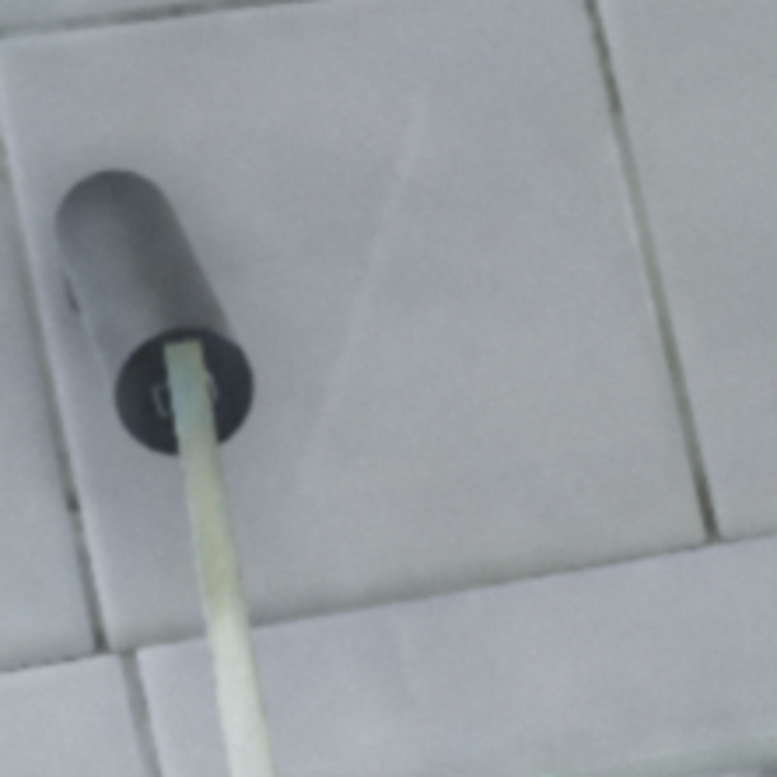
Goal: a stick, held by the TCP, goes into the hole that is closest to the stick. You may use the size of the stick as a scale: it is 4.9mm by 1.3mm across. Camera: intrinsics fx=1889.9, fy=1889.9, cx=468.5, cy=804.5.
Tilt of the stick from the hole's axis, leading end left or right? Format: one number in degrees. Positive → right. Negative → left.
8.1
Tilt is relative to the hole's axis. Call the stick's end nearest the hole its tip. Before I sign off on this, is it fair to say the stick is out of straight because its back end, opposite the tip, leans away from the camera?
Yes
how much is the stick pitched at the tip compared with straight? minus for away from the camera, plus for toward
+5.9°
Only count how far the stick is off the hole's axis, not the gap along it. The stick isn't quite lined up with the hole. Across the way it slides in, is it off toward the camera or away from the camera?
toward
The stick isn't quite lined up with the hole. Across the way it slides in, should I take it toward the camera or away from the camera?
away
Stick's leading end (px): (182, 346)
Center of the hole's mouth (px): (185, 393)
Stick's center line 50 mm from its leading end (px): (221, 582)
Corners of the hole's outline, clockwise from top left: (154, 389), (207, 371), (215, 397), (163, 415)
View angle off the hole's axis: 27.8 deg
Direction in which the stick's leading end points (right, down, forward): [-0.19, -0.72, 0.66]
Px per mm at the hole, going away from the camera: 6.5
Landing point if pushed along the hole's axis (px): (176, 332)
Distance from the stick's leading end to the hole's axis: 9.2 mm
